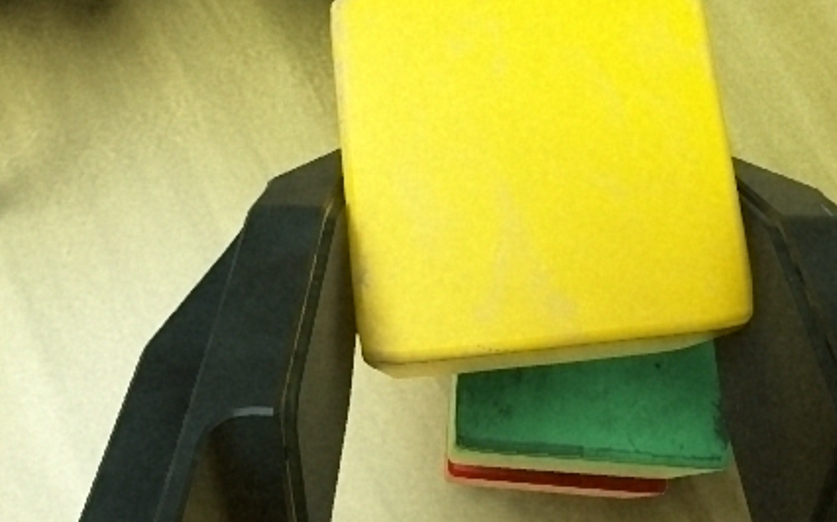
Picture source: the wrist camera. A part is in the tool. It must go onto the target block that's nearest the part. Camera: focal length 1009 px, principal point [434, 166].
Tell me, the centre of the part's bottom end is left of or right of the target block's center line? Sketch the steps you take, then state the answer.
Lower end at [518, 222], target block at [595, 320]
Gap along the axis ≈ 11.9 mm
Pushed straight on, it lands at [511, 243]
Its miss has a component of 81.4 px left
Scale that way ≈ 6.63 px/mm
Offset = 81.4 / 6.63 = 12.3 mm
Answer: Left

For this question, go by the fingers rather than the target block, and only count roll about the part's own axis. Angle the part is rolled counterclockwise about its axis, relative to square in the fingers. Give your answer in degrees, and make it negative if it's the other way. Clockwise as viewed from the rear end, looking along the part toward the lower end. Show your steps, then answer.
Across its lower end, its midline runs from [377, 237] to [659, 206]
Square in the fingers, that would run from [376, 219] to [661, 225]
So it's rolled about 8° counterclockwise
Answer: 8

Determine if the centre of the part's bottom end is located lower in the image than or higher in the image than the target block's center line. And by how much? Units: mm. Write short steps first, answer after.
Lower end at [518, 222], target block at [595, 320]
Gap along the axis ≈ 11.9 mm
Pushed straight on, it lands at [511, 243]
Its miss has a component of 76.8 px up in the image
Scale that way ≈ 6.51 px/mm
Offset = 76.8 / 6.51 = 11.8 mm
Answer: Higher, 11.8 mm

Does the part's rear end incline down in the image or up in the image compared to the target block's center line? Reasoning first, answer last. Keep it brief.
Lower end at [518, 222]
30 mm back along its center line: [529, 173]
If it were straight, that would be at [541, 149]
The difference has a component of 23.2 px down in the image
At about 8.35 px/mm, that's 23.2 / 8.35 = 2.8 mm
Its rear end leans asin(2.8 / 30) = 5° that way, so its lower end points up in the image
Answer: Down

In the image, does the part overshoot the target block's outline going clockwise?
No.

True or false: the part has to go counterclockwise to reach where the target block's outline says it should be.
False.

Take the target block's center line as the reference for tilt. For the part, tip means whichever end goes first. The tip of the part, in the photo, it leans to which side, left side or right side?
right

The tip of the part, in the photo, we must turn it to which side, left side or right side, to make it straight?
left

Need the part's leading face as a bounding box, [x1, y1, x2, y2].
[364, 72, 682, 381]

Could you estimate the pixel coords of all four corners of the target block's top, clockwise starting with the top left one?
[468, 183], [727, 200], [735, 471], [452, 450]

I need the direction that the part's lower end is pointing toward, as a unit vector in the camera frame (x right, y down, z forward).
[0.04, 0.24, 0.97]

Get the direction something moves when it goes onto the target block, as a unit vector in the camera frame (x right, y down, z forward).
[-0.01, 0.33, 0.95]

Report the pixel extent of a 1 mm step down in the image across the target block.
6.7

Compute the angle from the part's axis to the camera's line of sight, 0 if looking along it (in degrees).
11°
